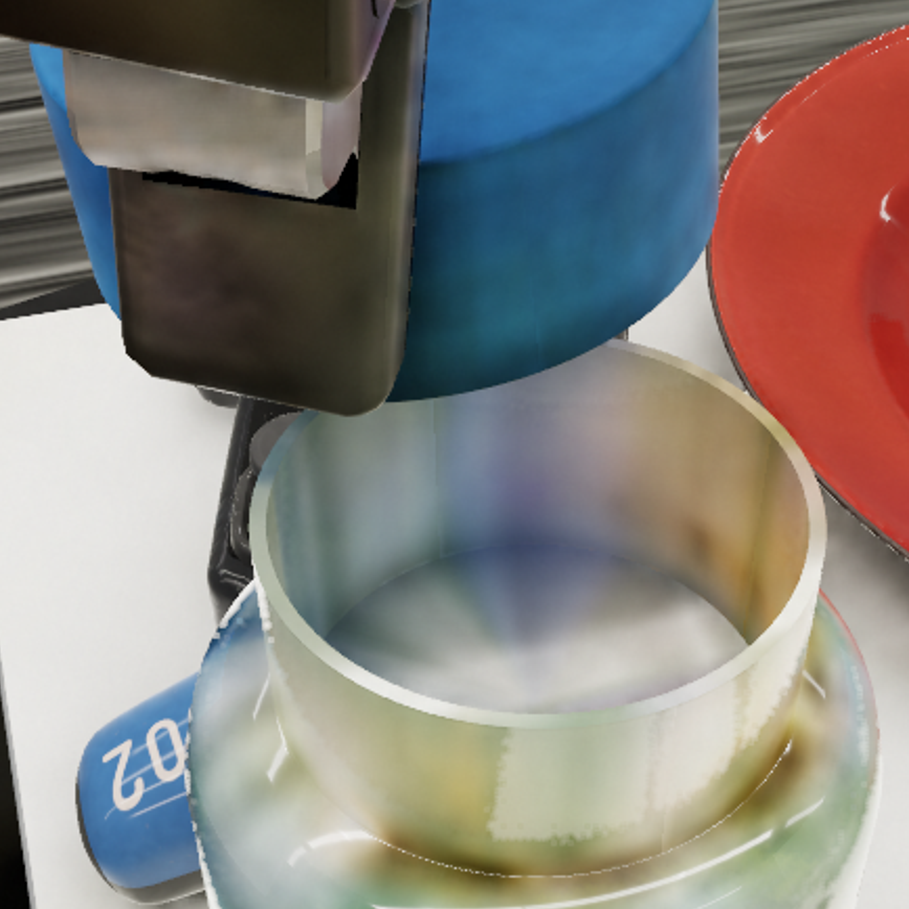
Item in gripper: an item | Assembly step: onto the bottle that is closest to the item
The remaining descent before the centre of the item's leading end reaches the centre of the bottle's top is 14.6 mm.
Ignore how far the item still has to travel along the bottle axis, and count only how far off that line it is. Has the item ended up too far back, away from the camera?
Yes

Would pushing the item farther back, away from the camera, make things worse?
Yes

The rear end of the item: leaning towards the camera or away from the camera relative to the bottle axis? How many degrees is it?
0°

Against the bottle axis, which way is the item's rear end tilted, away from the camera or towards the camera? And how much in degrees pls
0°

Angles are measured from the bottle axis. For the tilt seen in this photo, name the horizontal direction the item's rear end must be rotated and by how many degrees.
Right, 5°

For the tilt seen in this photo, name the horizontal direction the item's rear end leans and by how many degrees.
Left, 5°

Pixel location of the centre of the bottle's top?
[538, 507]

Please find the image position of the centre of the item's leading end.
[404, 200]

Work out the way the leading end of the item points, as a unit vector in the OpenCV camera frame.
[0.06, 0.67, 0.74]

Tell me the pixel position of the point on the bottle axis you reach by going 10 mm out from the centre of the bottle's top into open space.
[539, 422]

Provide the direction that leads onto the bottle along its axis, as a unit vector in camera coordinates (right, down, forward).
[-0.02, 0.68, 0.73]

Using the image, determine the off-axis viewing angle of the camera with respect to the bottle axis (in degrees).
47°

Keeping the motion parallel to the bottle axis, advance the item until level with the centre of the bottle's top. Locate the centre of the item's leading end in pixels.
[411, 324]

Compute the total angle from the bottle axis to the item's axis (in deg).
5°
